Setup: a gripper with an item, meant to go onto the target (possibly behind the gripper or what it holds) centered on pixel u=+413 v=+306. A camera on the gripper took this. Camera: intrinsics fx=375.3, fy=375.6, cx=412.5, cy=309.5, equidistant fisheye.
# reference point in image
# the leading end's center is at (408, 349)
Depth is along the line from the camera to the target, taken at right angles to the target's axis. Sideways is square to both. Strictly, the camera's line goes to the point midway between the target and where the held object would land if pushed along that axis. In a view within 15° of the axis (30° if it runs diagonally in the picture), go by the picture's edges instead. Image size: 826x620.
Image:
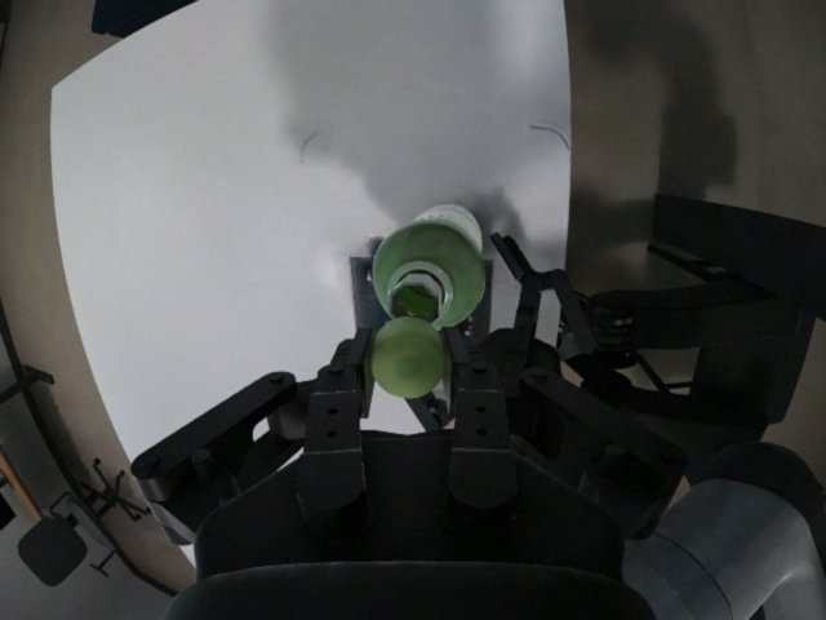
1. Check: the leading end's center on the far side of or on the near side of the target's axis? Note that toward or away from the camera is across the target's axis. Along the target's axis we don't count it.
Far side
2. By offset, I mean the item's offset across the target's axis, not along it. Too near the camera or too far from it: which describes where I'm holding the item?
Too far from it.
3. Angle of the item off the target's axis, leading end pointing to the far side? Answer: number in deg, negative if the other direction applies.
6
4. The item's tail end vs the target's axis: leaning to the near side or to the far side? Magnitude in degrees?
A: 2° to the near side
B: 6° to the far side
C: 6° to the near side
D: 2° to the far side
C
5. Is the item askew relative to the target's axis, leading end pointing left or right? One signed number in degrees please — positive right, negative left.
-8
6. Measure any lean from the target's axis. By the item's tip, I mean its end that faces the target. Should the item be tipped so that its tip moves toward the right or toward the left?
Its tip should move toward the right.
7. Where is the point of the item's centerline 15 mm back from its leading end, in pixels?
(408, 364)
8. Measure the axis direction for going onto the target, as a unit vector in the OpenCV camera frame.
[0.16, -0.34, 0.93]
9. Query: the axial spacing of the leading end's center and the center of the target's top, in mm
14.1 mm
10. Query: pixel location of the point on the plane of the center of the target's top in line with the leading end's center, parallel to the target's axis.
(413, 336)
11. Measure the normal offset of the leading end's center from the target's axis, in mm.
14.3 mm
